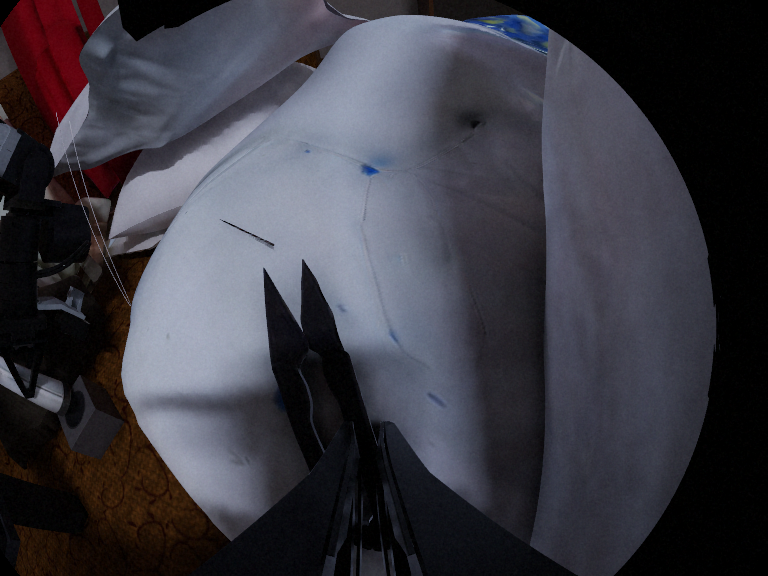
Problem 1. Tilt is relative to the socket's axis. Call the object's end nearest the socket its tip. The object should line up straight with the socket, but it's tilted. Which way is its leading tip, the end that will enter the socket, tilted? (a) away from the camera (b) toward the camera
b
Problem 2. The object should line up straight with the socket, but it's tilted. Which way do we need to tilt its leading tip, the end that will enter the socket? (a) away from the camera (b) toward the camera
a
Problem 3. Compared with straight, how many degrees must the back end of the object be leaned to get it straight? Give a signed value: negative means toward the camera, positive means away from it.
-4°
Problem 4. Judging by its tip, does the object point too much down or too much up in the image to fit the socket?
up
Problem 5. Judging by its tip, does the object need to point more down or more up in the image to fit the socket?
down
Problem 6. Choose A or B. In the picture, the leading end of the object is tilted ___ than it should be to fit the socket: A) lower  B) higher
B
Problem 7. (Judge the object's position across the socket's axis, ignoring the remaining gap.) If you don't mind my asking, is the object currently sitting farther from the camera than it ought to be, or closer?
farther
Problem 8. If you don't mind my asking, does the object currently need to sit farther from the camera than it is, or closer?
closer
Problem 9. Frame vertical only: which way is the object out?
Toward the top
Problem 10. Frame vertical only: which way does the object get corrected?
Toward the bottom
